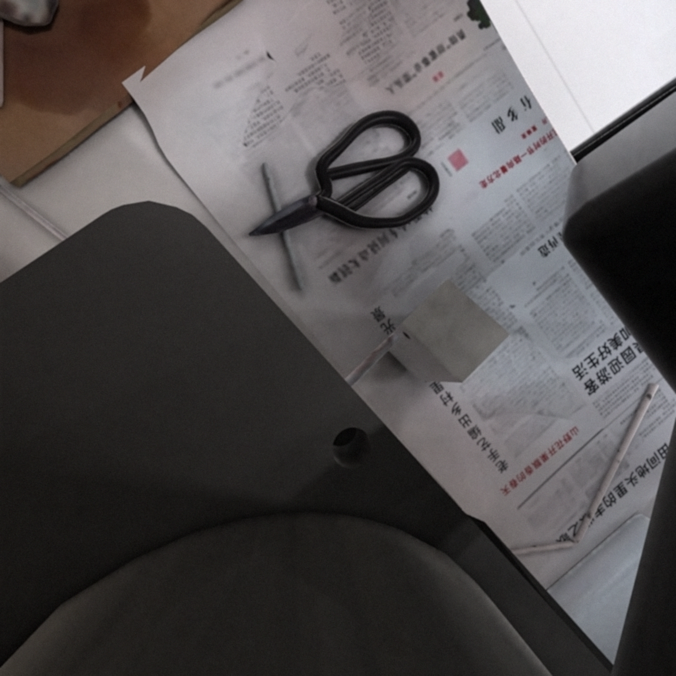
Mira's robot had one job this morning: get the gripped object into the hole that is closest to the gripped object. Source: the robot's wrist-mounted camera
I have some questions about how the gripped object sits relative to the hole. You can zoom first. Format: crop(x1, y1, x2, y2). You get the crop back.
crop(330, 280, 430, 380)
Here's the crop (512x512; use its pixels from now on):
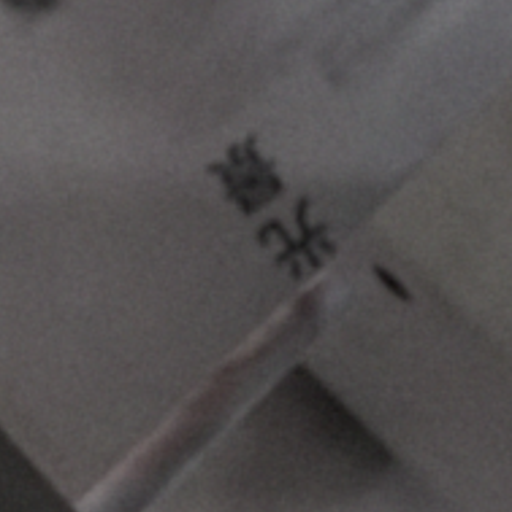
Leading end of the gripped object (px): [338, 289]
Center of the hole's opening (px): [392, 283]
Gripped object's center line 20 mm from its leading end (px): [199, 425]
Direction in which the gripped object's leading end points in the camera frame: [0.72, -0.67, 0.16]
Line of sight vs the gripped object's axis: 71°
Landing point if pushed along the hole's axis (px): [378, 250]
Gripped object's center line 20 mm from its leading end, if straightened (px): [197, 426]
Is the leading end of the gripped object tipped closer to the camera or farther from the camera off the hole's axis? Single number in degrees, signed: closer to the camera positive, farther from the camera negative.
-6
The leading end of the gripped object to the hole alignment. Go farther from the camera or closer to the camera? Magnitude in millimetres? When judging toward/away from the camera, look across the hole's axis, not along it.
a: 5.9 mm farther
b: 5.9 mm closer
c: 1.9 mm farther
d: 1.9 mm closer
a
